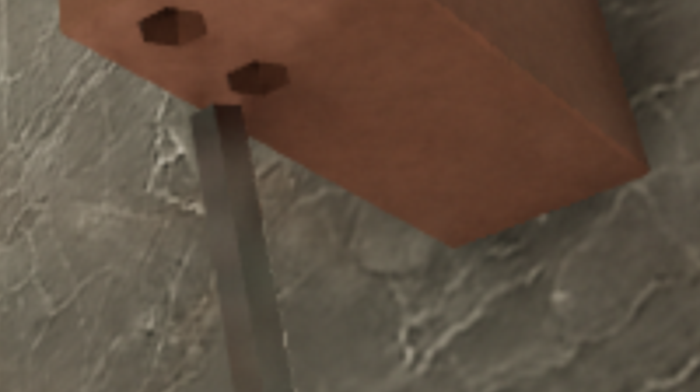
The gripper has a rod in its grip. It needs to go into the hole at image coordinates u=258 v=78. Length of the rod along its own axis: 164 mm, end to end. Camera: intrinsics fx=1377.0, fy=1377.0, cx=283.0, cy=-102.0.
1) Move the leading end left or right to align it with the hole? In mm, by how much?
right, 4.0 mm

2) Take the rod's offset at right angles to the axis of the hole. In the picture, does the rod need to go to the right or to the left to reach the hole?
It needs to go to the right.

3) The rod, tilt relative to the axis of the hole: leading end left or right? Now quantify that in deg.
left, 4°

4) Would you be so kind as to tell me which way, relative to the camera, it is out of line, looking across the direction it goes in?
Toward the camera

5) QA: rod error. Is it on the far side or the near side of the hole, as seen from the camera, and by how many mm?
Near side, 1.9 mm

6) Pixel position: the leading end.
(217, 117)

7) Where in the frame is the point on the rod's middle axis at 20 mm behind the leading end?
(255, 338)

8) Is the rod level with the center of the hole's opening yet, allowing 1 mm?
no

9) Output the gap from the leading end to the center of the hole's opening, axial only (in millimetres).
4.6 mm

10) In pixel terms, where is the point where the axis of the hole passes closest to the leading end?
(263, 123)

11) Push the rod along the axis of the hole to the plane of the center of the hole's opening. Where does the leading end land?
(213, 72)
